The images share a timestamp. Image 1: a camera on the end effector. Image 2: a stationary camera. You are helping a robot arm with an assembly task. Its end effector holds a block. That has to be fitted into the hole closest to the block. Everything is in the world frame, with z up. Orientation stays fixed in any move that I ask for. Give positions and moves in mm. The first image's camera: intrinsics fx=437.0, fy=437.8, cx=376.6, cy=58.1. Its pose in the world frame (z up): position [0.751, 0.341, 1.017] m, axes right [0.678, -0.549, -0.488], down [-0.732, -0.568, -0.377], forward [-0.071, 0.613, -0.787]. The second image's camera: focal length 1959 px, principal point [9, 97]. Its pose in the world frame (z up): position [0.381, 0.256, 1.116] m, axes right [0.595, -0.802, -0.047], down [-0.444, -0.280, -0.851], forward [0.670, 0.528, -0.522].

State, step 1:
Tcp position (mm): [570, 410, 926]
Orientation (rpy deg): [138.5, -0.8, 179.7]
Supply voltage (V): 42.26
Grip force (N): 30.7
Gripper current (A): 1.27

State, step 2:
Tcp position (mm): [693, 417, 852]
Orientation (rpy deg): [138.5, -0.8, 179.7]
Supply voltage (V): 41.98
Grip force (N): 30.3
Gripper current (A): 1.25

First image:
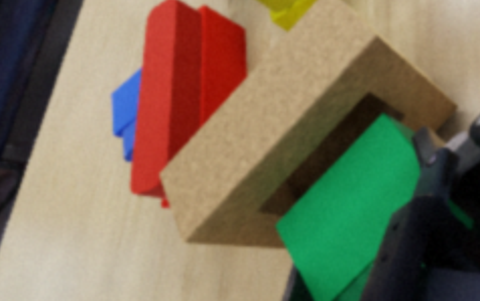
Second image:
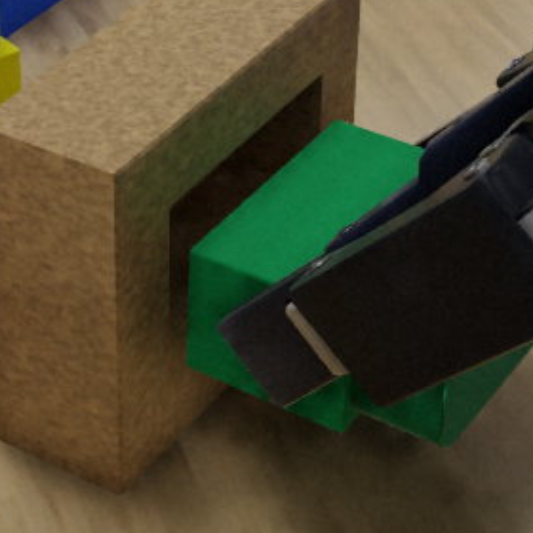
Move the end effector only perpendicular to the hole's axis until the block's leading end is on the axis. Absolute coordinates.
[695, 417, 860]
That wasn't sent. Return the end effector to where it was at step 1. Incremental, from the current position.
[-123, -7, 74]
